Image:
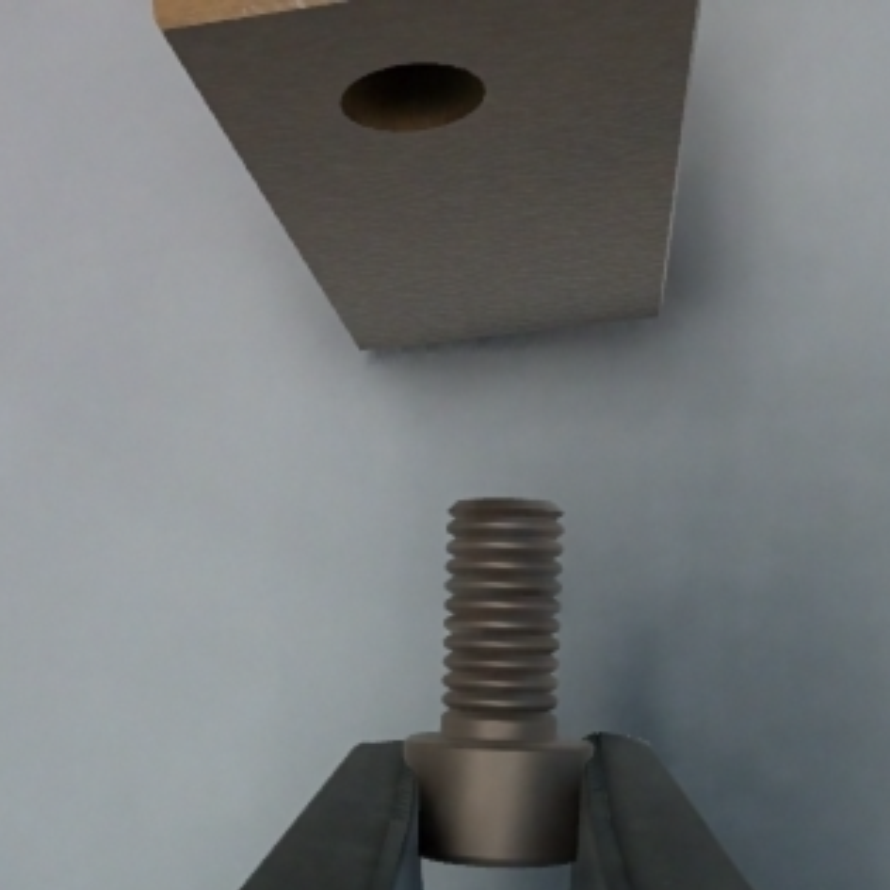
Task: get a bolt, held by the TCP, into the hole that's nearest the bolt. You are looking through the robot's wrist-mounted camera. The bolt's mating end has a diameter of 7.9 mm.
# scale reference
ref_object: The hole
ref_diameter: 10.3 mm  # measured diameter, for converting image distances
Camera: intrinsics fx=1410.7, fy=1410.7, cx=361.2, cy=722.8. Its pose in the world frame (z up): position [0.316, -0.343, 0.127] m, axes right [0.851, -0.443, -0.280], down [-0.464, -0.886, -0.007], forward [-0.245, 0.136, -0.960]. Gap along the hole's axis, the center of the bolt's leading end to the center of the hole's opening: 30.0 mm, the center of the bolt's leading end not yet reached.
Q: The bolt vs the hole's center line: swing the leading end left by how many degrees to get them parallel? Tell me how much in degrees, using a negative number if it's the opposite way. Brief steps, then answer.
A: Leading end at (505,502)
20 mm back along its center line: (496,796)
If it were straight, that would be at (525,797)
The difference has a component of 28.1 px left
At about 14.79 px/mm, that's 28.1 / 14.79 = 1.9 mm
Its rear end leans asin(1.9 / 20) = 5° that way, so its leading end points right
=> 5
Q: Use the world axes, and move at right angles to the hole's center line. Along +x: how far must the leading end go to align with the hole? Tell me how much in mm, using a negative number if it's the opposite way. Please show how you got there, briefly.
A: Move right ≈ -4.6 mm, along [0.90, -0.39, -0.19]
Move to the far side ≈ 3.9 mm, along [-0.18, 0.08, -0.98]
x: -4.6 × 0.9 + 3.9 × -0.18 = -4.8 mm
=> -4.8
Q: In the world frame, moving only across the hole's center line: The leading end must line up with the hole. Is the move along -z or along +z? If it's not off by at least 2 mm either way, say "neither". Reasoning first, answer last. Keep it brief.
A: Move right ≈ -4.6 mm, along [0.90, -0.39, -0.19]
Move to the far side ≈ 3.9 mm, along [-0.18, 0.08, -0.98]
z: -4.6 × -0.19 + 3.9 × -0.98 = -2.9 mm
=> -z
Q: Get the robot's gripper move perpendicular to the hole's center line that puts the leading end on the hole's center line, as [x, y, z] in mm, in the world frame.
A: [-4.8, 2.1, -3.0]
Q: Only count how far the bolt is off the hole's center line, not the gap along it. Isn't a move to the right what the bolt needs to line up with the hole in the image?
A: No
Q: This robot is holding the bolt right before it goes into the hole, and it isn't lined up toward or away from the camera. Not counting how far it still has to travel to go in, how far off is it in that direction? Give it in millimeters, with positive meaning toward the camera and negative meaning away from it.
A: +3.9 mm
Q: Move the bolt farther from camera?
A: Yes
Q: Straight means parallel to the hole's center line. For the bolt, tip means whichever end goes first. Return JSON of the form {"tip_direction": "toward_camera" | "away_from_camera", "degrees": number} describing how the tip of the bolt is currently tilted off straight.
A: {"tip_direction": "toward_camera", "degrees": 5}
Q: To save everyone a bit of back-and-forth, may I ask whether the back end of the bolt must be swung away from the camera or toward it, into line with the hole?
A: Toward
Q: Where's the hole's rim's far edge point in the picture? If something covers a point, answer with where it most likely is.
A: (416,131)
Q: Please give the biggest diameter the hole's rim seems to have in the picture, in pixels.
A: 147
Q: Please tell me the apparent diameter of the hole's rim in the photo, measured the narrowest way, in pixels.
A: 68
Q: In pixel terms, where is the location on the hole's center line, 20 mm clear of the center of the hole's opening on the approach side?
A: (430,377)
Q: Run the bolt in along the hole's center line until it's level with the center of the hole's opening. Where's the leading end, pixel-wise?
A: (476,65)
